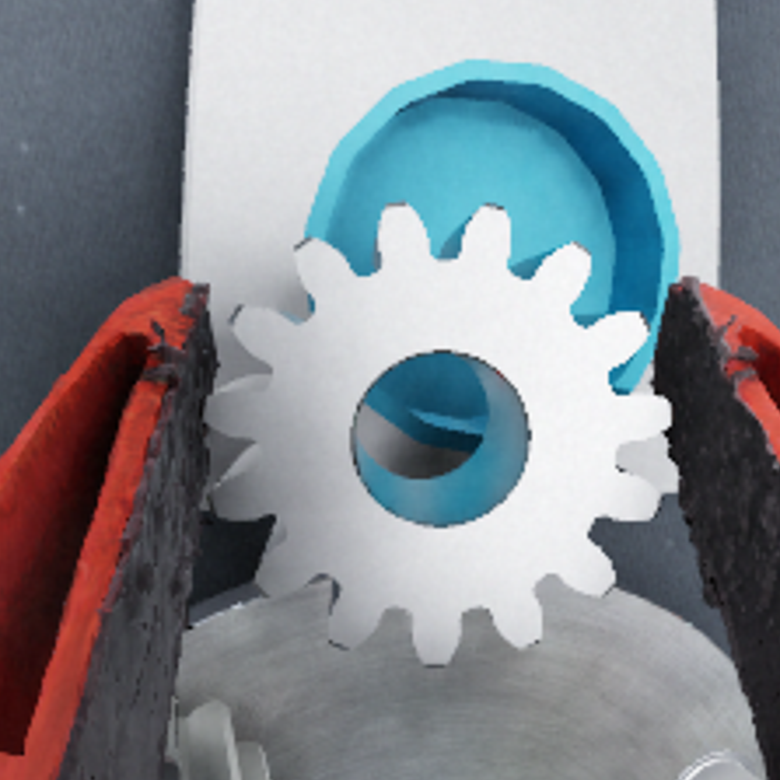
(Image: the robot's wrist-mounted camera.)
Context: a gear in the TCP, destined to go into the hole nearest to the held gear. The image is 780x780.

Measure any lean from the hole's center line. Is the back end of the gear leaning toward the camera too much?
Yes
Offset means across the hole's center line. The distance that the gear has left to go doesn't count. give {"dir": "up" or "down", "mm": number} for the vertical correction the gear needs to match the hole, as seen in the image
{"dir": "up", "mm": 20.1}
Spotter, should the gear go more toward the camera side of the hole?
No
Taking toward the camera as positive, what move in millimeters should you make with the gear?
-8.9 mm
